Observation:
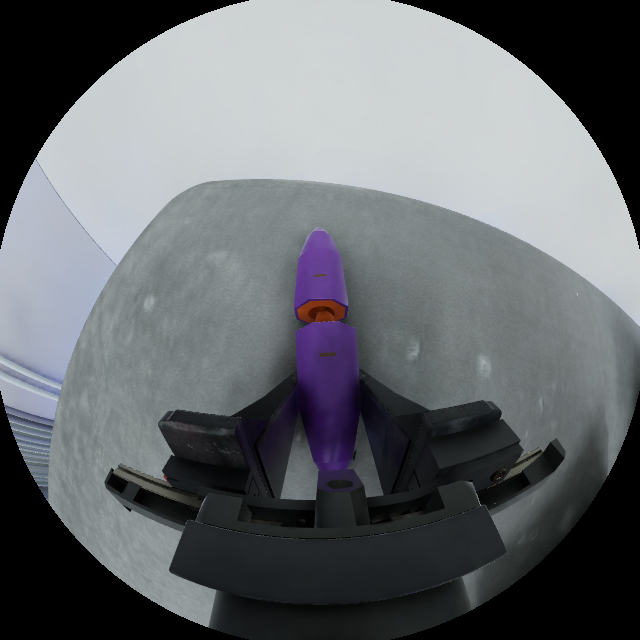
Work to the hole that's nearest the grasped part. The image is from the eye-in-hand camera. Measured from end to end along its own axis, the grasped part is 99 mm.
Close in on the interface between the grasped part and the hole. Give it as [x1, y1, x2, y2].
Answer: [290, 270, 400, 380]
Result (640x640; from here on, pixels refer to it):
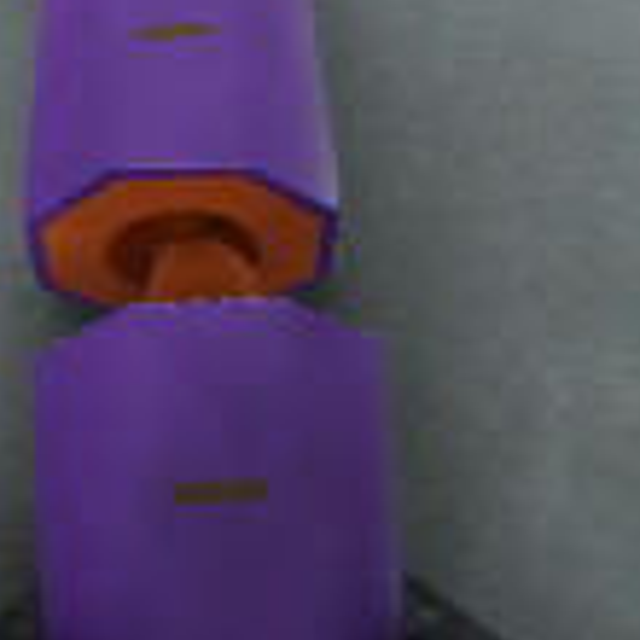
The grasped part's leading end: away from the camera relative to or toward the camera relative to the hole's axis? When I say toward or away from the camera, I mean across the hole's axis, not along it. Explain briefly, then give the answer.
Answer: Leading end at (199, 248), hole at (182, 251)
Gap along the axis ≈ 2.2 mm
Pushed straight in, it lands at (199, 230)
Its miss has a component of 20.4 px toward the camera
Scale that way ≈ 4.57 px/mm
Offset = 20.4 / 4.57 = 4.5 mm
Answer: toward
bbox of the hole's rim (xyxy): [107, 212, 257, 286]
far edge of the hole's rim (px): (184, 287)
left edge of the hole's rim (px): (106, 254)
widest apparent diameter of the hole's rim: 150 px
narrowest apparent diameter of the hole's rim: 73 px
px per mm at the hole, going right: 9.1
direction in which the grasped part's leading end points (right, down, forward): [-0.04, -0.88, 0.47]
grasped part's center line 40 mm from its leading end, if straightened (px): (212, 618)
